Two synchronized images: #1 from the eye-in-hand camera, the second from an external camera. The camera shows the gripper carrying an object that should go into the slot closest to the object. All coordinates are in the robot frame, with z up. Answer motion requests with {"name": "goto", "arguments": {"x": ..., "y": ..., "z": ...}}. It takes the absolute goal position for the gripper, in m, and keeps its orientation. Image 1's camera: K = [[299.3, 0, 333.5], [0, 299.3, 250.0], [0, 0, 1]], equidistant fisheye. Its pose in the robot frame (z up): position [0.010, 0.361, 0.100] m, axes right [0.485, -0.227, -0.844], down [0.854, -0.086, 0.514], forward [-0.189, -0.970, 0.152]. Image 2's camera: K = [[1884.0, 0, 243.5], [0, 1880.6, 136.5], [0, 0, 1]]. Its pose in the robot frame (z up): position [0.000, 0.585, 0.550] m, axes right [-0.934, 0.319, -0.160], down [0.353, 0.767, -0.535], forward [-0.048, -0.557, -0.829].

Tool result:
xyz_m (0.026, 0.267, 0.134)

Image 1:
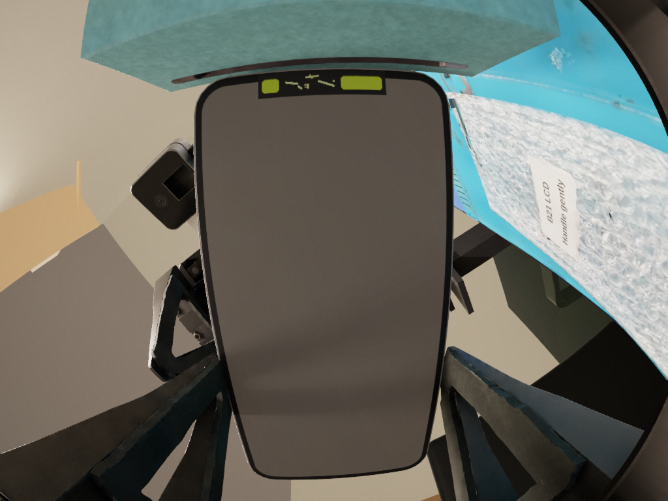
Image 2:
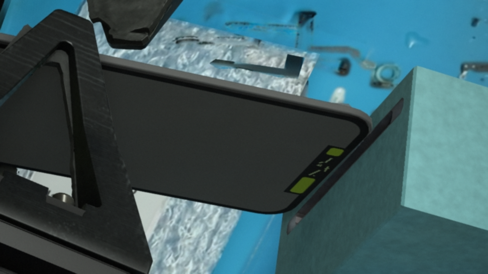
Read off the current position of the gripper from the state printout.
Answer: (0.026, 0.267, 0.134)
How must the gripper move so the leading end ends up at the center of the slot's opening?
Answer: {"name": "goto", "arguments": {"x": 0.024, "y": 0.268, "z": 0.133}}
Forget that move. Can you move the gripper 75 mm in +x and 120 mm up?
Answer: {"name": "goto", "arguments": {"x": 0.101, "y": 0.267, "z": 0.254}}
